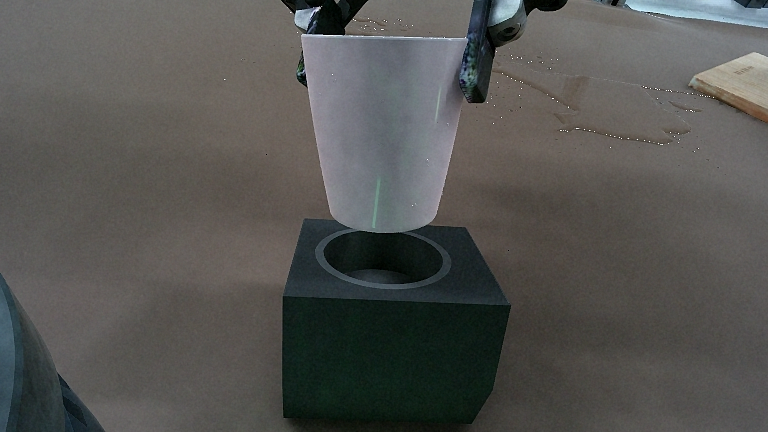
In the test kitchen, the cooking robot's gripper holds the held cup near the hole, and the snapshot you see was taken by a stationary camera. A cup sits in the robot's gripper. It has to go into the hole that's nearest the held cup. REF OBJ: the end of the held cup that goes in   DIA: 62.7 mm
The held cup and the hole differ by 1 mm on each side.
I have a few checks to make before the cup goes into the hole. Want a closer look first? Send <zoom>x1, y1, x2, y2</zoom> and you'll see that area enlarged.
<zoom>150, 0, 520, 370</zoom>
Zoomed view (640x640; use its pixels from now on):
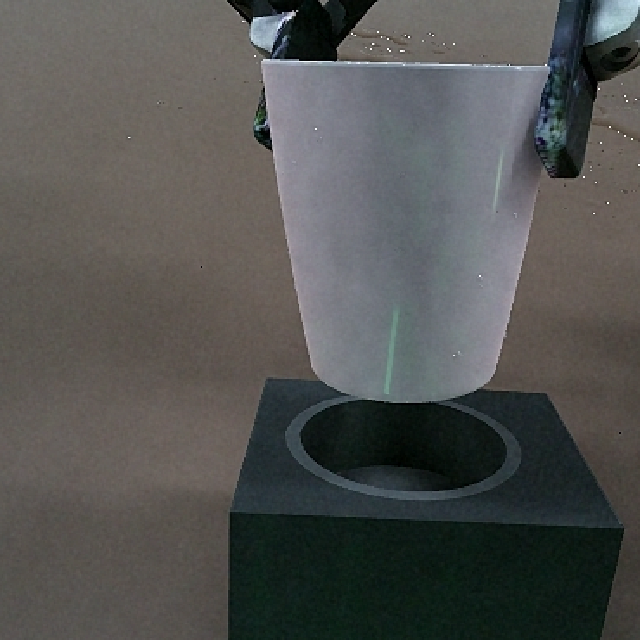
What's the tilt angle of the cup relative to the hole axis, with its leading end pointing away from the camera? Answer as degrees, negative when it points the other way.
0.3
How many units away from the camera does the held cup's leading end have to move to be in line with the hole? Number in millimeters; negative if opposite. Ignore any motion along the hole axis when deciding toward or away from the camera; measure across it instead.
4.0
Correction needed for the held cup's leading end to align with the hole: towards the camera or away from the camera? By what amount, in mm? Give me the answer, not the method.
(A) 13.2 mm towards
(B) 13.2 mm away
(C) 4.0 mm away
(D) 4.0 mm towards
C
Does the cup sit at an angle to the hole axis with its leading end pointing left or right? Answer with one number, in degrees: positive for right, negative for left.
3.5
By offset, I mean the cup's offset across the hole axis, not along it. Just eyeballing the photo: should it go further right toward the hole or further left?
It should go further right.
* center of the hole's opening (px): x=403, y=439
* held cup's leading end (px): x=403, y=369
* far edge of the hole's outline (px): x=407, y=398
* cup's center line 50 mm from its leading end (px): x=407, y=198
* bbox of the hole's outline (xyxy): [300, 397, 506, 491]
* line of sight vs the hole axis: 63.8°
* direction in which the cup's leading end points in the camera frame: [-0.02, 0.93, 0.37]
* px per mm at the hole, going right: 3.2
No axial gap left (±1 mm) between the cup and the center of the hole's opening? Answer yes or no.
no
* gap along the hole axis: 24.9 mm
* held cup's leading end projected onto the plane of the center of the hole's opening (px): x=396, y=444
